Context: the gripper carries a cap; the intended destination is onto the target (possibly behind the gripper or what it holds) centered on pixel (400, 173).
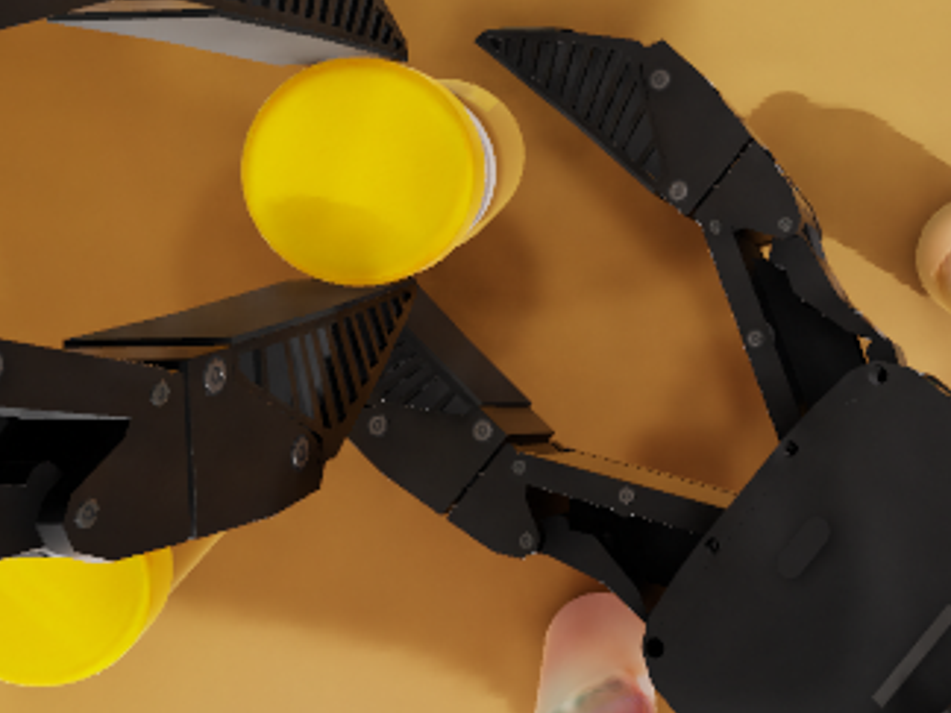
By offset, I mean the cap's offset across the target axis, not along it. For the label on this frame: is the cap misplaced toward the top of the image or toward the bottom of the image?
Top
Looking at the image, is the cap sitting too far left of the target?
Yes
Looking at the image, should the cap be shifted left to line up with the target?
No
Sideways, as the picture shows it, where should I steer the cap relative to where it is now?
Further right
